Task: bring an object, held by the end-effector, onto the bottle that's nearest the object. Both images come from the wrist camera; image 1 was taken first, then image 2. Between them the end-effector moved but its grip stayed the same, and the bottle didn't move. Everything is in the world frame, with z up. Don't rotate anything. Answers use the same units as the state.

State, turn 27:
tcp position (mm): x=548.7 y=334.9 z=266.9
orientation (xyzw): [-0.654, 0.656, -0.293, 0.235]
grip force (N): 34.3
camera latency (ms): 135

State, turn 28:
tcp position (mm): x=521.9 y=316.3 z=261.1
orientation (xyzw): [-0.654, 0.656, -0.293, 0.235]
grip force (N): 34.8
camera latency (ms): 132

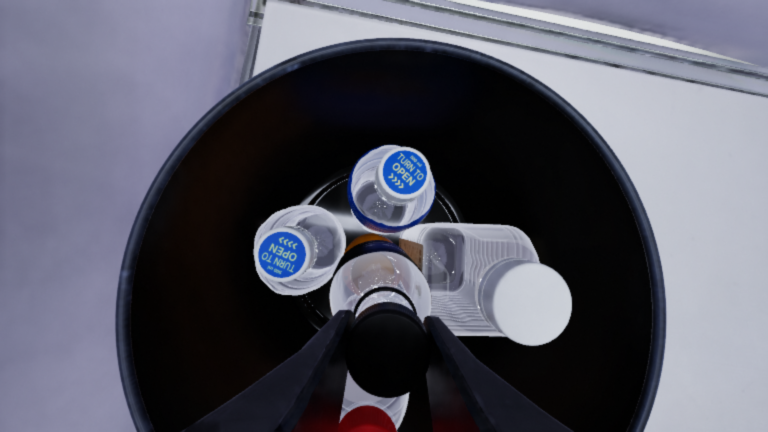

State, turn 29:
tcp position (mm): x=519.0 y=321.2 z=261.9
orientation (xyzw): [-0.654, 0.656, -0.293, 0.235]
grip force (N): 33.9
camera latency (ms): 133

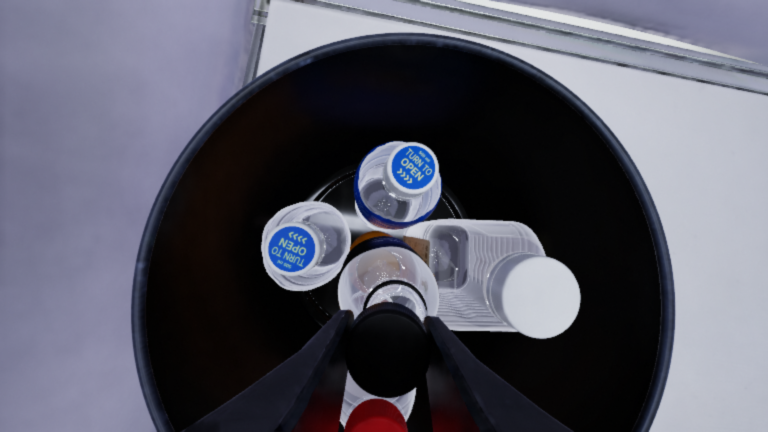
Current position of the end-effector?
x=519.0 y=321.2 z=261.9

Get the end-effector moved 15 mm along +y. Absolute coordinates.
x=519.0 y=336.2 z=261.9

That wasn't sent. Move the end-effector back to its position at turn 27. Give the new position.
x=548.7 y=334.9 z=266.9

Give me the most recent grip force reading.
33.9 N
